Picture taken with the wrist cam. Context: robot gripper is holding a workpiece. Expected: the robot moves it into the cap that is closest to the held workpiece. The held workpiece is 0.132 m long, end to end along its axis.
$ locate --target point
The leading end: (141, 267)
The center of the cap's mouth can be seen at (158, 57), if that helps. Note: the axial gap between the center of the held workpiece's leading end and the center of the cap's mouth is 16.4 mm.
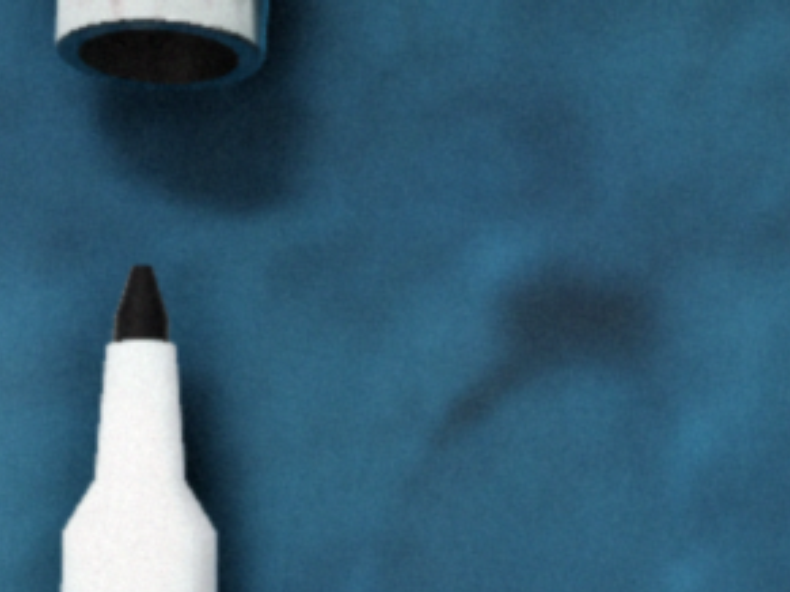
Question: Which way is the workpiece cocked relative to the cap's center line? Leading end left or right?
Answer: Left
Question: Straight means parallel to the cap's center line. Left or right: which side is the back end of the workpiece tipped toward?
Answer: Right
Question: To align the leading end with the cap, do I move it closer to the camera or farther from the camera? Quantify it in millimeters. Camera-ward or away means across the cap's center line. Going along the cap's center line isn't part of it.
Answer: Farther, 2.0 mm
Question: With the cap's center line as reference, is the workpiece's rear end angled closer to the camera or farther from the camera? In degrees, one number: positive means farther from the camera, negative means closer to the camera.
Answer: 0
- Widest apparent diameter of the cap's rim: 162 px
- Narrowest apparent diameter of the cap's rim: 54 px
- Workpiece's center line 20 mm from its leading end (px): (139, 532)
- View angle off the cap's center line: 72 deg
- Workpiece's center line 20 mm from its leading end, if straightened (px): (122, 532)
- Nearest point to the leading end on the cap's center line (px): (142, 273)
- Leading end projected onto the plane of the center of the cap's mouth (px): (157, 48)
